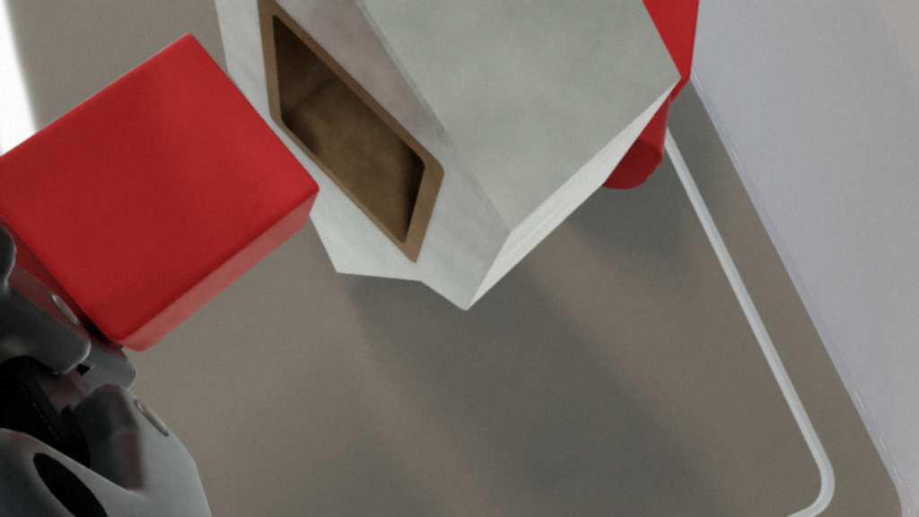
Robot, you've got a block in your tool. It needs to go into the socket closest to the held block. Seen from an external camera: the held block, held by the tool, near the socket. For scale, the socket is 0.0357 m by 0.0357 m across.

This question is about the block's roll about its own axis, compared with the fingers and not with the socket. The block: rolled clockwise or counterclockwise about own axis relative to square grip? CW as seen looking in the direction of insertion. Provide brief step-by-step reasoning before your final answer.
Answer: Across its leading end, its midline runs from (193, 67) to (312, 209)
Square in the fingers, that would run from (195, 76) to (313, 203)
So it's rolled about 12° clockwise
So: Clockwise

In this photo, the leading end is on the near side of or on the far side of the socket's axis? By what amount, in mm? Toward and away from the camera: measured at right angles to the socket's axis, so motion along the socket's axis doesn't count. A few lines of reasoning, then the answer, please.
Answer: Leading end at (253, 138), socket at (344, 139)
Gap along the axis ≈ 12.1 mm
Pushed straight in, it lands at (306, 99)
Its miss has a component of 6.2 px to the far side
Scale that way ≈ 1.87 px/mm
Offset = 6.2 / 1.87 = 3.3 mm
So: Far side, 3.3 mm

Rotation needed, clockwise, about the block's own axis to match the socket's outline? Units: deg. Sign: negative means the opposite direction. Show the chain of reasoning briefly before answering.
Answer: Across its leading end, its midline runs from (193, 67) to (312, 209)
Matched to the socket, that would run from (195, 76) to (313, 203)
So it's rolled about 12° clockwise
So: -12

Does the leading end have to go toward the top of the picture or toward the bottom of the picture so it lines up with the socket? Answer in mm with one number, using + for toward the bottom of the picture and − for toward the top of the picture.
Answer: 9.5

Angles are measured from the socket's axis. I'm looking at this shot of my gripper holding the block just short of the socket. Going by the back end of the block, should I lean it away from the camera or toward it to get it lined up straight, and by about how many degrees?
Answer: Toward the camera, 3°

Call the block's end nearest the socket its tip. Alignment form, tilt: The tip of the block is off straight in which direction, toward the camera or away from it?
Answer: The tip is off straight by 3° toward the camera.

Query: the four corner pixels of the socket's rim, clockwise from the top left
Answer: (271, 10), (426, 162), (404, 246), (281, 121)

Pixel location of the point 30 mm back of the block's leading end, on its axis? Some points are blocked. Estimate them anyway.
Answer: (106, 245)

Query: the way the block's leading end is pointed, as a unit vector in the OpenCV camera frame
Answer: [0.72, -0.62, 0.30]

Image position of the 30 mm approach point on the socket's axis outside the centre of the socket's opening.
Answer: (208, 244)

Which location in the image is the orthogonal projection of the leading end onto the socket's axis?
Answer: (292, 179)

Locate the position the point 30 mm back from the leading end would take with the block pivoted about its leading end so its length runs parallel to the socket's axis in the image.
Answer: (106, 245)
